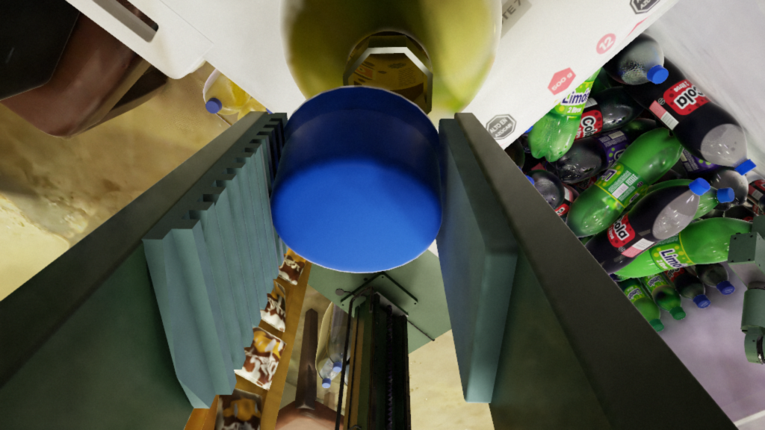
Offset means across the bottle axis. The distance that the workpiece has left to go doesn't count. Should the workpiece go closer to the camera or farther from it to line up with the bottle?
Closer

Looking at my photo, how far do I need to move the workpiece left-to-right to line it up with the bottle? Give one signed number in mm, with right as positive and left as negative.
+4.6 mm

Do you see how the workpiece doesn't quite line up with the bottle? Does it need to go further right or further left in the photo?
It needs to go further right.

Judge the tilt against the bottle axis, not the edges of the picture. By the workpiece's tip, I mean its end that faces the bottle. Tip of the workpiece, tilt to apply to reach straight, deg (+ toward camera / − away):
-13°
